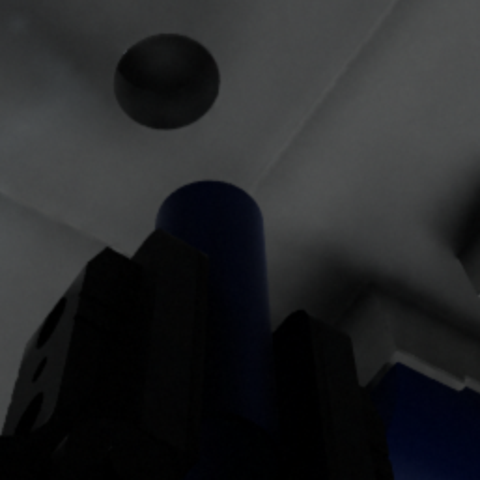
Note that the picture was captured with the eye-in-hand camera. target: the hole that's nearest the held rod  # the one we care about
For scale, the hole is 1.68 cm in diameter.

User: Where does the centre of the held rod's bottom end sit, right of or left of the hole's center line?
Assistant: Right

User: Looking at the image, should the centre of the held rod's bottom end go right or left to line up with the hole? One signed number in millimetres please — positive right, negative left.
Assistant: -3

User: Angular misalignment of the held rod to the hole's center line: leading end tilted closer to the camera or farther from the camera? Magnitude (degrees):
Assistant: 1° farther

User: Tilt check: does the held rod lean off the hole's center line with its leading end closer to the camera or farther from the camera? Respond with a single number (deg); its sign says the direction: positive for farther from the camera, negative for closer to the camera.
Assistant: 1

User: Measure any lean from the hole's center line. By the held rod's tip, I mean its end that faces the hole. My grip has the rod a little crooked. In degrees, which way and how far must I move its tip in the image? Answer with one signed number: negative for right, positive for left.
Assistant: 6°

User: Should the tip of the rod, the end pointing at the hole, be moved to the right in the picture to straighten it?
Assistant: No

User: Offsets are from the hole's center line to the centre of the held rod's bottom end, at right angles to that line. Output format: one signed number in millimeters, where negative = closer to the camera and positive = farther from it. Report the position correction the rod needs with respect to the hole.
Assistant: -14

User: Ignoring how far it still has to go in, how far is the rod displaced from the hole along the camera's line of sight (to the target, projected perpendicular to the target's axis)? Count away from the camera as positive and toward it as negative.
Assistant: +14 mm
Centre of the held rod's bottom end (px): (209, 225)
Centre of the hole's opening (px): (166, 82)
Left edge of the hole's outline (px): (114, 91)
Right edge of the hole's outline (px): (219, 74)
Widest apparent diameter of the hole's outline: 106 px
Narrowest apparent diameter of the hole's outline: 94 px
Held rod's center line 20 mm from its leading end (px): (209, 307)
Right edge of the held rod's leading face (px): (263, 218)
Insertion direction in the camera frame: [-0.13, -0.45, 0.88]
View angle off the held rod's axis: 33°
